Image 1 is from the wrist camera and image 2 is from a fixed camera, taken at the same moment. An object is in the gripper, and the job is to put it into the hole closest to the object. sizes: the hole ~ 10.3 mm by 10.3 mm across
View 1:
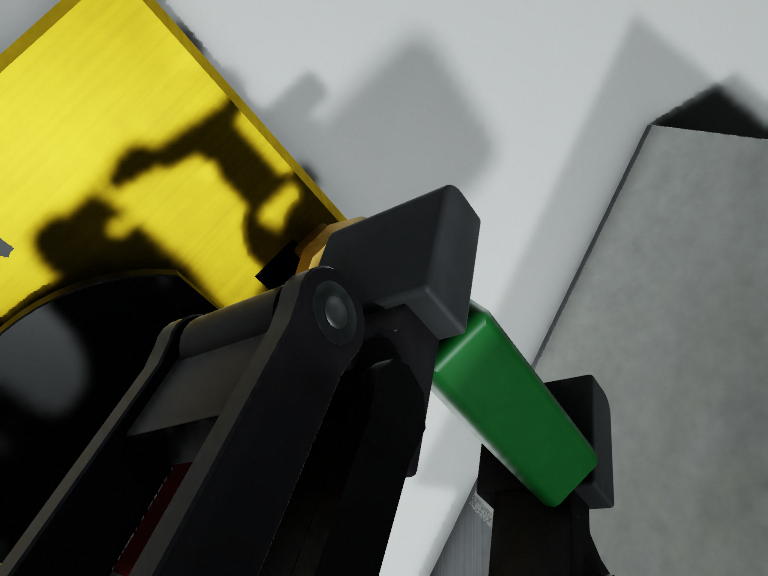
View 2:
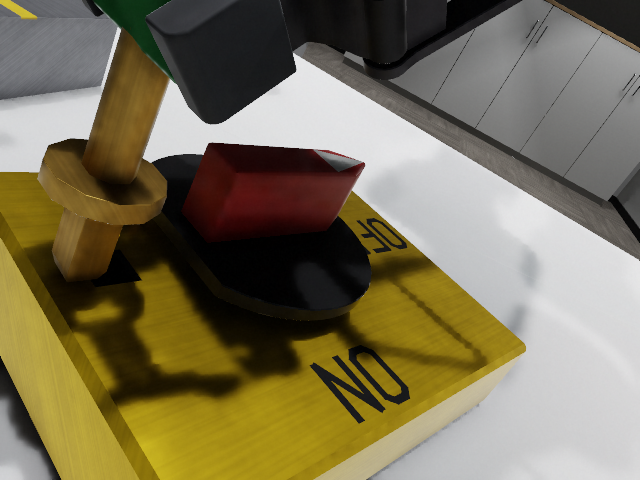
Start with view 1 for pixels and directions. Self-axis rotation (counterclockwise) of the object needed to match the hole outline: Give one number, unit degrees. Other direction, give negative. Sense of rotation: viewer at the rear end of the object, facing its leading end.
+1
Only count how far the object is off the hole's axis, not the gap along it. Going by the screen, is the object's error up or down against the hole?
The error is up on the screen.
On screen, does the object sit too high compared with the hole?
Yes
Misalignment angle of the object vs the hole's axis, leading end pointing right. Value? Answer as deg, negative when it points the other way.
+1
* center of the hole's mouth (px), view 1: (291, 274)
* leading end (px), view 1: (316, 246)
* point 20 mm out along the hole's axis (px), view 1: (322, 305)
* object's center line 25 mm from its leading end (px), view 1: (360, 283)
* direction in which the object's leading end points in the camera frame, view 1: [-0.42, -0.33, 0.84]
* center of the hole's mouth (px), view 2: (108, 267)
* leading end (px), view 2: (76, 270)
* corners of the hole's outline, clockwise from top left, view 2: (76, 255), (118, 251), (138, 279), (96, 285)
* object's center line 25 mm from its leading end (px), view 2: (106, 178)
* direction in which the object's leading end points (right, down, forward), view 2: [-0.44, 0.78, 0.44]
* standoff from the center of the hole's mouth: 1.0 mm
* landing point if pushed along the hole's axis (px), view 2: (75, 274)
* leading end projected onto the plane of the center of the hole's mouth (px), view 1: (315, 245)
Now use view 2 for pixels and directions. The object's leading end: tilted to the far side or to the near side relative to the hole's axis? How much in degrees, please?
0°
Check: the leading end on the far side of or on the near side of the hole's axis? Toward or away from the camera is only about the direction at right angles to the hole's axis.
near side
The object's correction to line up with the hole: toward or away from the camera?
Away
